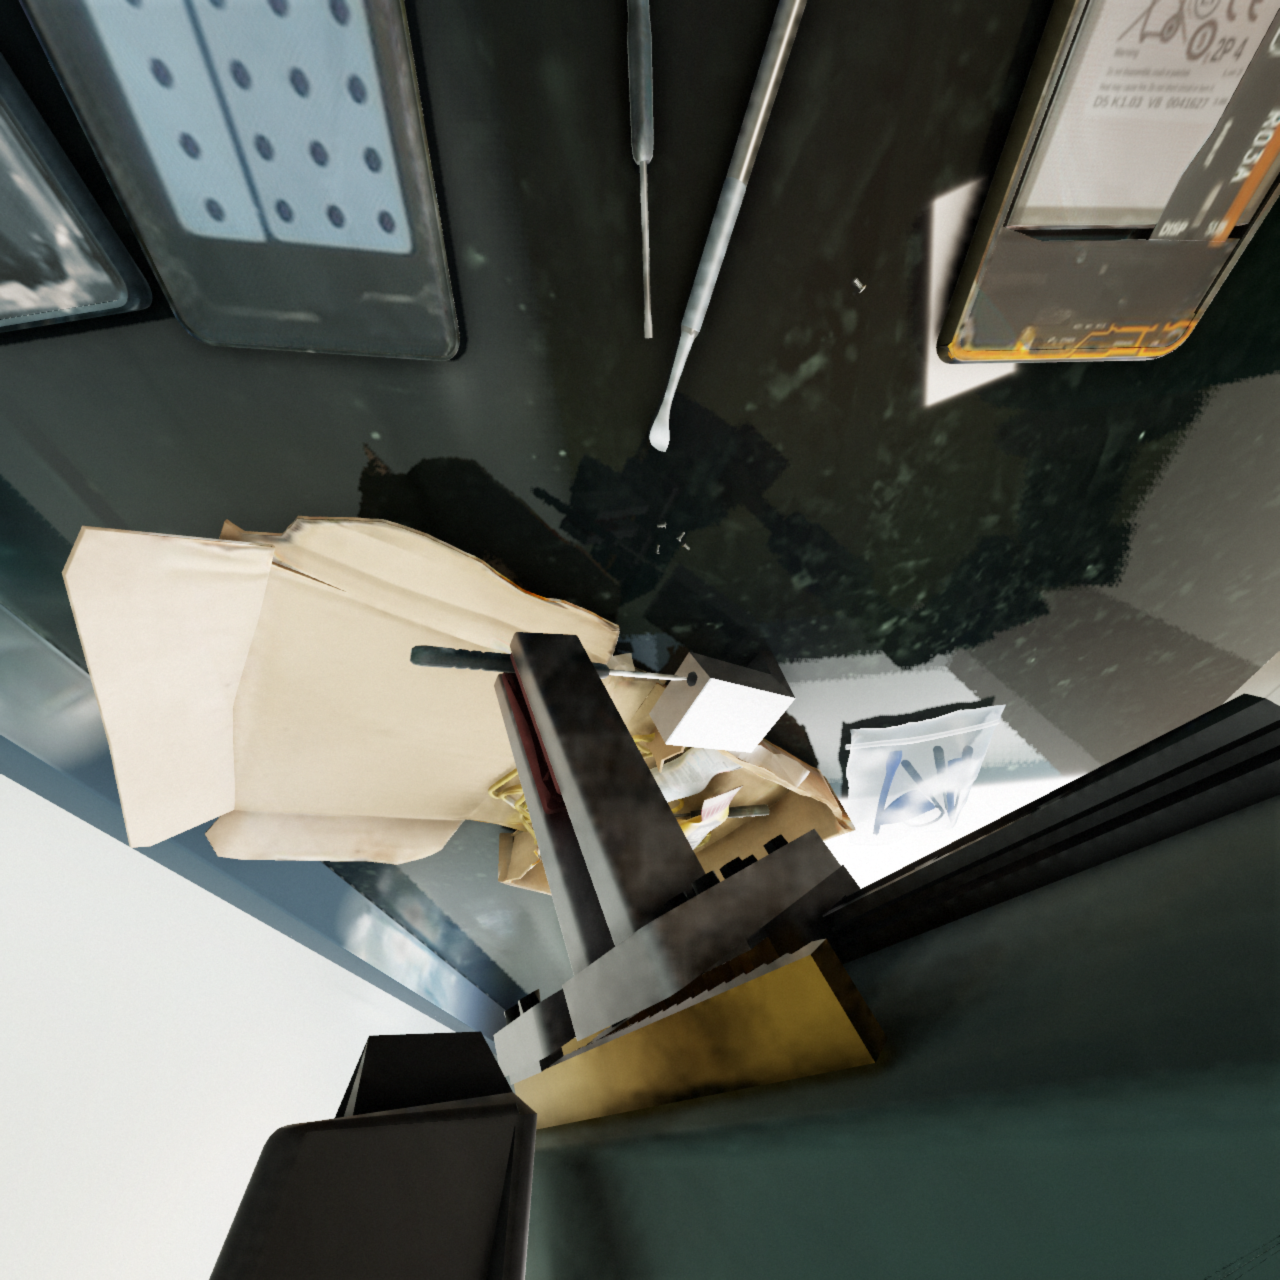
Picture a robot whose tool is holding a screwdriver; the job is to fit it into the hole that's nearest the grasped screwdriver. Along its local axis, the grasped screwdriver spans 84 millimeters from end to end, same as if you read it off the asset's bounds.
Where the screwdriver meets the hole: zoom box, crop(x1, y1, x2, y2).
crop(600, 650, 710, 760)
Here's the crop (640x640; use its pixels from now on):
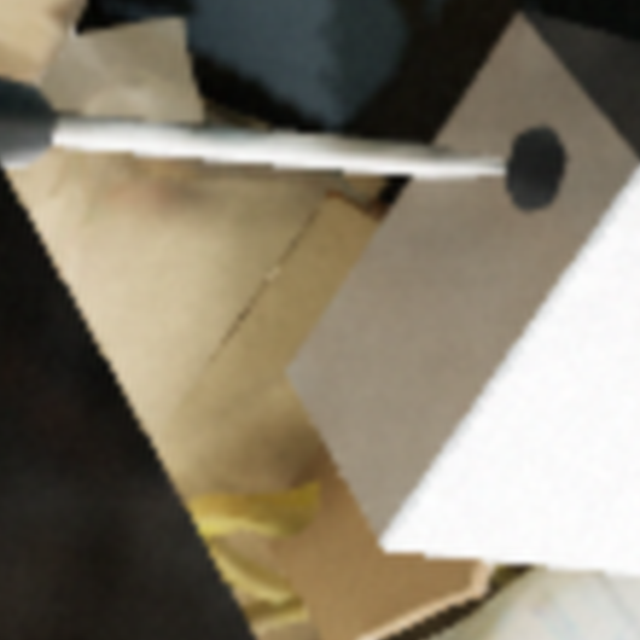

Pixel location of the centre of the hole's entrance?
(535, 168)

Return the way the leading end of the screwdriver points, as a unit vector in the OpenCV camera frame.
[0.82, 0.12, 0.56]

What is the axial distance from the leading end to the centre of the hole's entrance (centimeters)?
0.3

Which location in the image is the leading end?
(500, 167)

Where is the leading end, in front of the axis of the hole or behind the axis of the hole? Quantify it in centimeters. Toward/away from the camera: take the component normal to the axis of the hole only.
0.0 cm

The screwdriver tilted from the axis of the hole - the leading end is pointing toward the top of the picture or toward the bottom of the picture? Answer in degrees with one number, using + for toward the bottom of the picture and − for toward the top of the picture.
-6

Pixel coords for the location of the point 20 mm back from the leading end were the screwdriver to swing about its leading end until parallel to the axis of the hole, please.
(234, 106)

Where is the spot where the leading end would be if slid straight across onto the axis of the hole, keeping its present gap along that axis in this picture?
(498, 160)

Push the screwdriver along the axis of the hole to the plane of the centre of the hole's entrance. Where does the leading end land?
(537, 175)
